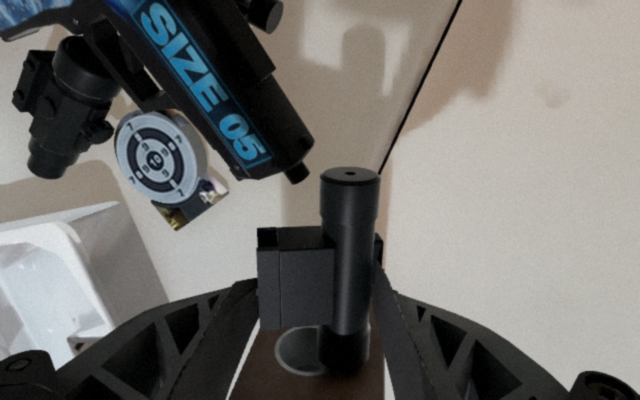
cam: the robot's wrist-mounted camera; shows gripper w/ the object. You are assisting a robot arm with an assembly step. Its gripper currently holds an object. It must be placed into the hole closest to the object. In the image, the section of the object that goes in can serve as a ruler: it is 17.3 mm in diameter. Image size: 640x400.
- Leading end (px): (342, 355)
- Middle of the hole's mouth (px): (309, 348)
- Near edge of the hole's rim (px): (307, 371)
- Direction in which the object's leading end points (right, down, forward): [-0.01, 0.94, 0.34]
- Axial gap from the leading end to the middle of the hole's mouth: 1 mm
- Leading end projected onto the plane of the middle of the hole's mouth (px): (342, 358)
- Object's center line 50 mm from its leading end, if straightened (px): (349, 221)
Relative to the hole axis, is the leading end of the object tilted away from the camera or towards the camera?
Towards
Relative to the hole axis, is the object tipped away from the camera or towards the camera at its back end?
Away
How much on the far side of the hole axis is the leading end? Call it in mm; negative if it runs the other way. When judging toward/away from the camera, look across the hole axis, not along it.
-4
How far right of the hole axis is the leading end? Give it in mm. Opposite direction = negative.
12
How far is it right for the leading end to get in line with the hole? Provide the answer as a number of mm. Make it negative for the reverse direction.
-12
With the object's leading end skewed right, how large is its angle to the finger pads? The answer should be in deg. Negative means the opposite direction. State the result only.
1
